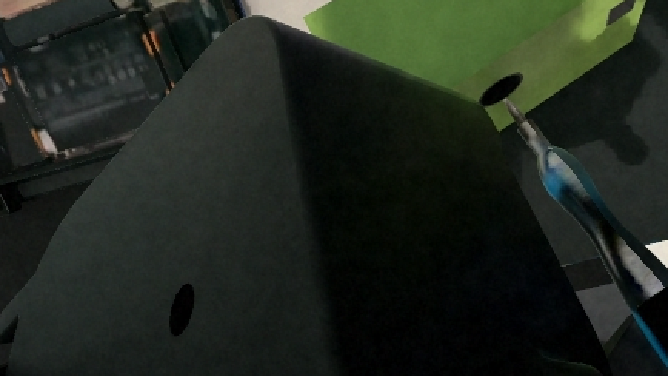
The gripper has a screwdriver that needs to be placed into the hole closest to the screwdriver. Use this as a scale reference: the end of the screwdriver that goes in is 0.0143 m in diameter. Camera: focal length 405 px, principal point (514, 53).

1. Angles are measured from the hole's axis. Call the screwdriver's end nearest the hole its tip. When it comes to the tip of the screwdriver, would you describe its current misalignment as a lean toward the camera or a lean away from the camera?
Toward

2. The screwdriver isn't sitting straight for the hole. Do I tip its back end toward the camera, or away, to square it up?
Toward

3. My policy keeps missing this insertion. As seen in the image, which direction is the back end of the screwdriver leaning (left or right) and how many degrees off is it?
Right, 2 degrees
